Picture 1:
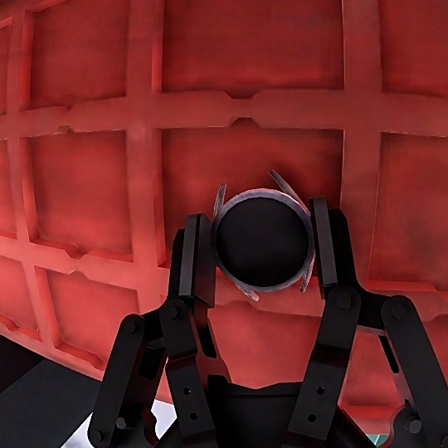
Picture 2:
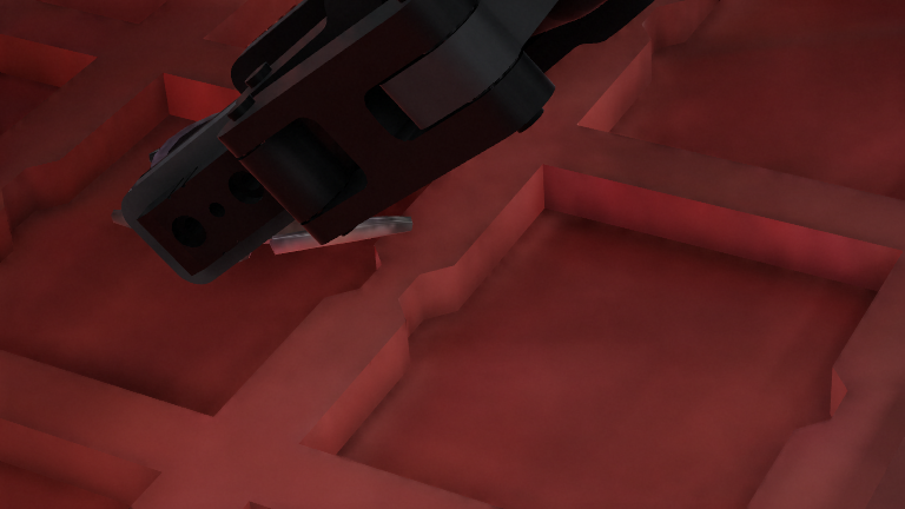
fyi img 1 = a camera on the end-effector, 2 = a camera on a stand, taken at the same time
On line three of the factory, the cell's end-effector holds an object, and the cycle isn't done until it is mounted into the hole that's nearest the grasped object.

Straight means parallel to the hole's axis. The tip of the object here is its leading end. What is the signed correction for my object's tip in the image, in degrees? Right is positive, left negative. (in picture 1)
3°

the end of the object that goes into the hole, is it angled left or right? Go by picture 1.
left

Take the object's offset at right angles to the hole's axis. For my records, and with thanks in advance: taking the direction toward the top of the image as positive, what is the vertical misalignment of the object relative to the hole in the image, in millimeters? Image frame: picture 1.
-13.7 mm

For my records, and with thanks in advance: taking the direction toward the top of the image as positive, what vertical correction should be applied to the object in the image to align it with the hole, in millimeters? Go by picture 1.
+13.7 mm

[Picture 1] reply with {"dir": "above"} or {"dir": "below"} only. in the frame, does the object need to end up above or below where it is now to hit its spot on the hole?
{"dir": "above"}

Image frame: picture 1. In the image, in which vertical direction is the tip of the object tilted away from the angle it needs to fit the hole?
Down

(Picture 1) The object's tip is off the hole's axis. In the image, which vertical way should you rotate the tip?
Up

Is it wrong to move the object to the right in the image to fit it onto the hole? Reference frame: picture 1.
Yes

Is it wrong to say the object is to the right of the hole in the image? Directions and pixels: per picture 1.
No

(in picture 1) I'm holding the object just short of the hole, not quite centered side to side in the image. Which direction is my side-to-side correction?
Leftward.
